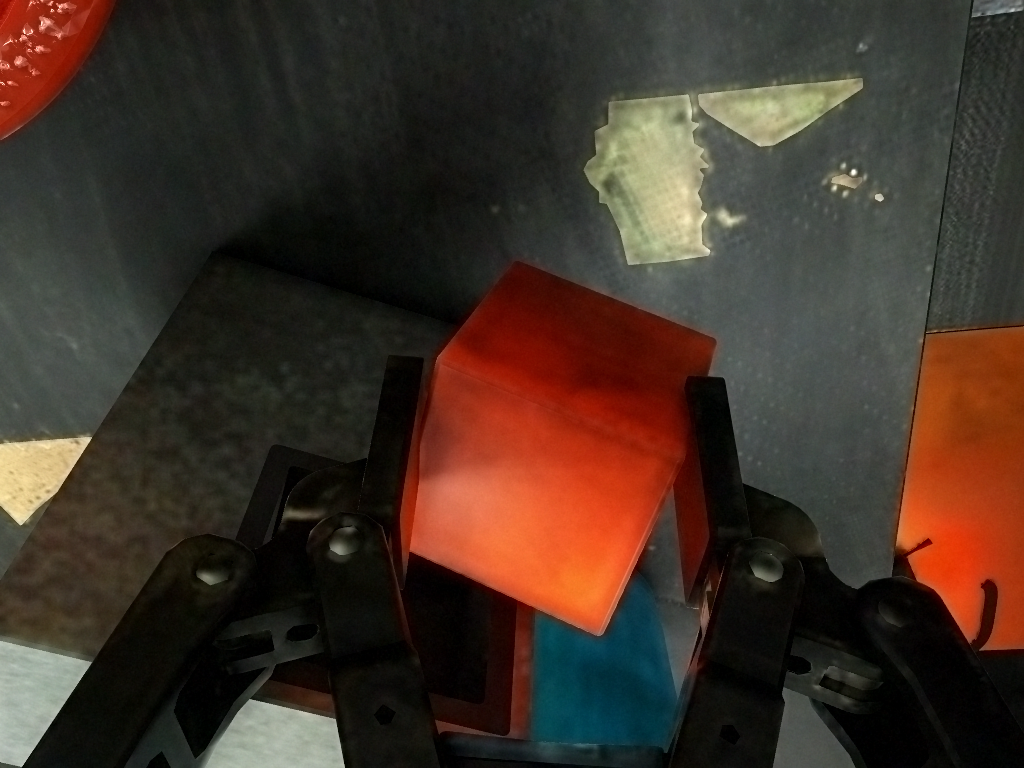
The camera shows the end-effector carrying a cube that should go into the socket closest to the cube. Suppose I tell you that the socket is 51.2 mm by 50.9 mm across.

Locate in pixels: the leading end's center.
(526, 522)
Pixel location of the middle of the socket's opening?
(379, 575)
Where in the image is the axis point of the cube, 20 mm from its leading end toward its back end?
(551, 454)
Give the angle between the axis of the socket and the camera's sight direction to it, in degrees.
41
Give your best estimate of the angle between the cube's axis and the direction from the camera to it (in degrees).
49
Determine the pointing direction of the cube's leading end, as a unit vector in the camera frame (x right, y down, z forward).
[-0.26, 0.79, 0.56]
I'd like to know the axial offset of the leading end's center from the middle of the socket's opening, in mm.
15.0
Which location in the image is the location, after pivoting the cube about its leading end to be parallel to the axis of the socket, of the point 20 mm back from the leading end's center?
(557, 457)
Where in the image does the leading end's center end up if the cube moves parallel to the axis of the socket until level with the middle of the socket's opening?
(505, 565)
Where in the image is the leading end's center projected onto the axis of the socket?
(396, 528)
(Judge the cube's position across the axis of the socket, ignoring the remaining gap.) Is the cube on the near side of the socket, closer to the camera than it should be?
No
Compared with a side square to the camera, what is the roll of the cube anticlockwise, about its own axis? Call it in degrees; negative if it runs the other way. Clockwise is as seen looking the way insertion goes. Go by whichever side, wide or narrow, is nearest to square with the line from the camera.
-4
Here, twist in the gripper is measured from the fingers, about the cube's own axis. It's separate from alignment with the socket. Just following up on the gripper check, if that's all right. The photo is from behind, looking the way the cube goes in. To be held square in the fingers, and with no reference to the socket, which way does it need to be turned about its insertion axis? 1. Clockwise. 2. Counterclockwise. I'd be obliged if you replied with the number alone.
2
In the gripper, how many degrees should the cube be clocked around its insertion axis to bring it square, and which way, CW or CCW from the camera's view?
17° CCW
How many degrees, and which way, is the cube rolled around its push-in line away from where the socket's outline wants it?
16° clockwise.
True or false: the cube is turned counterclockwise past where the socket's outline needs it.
False
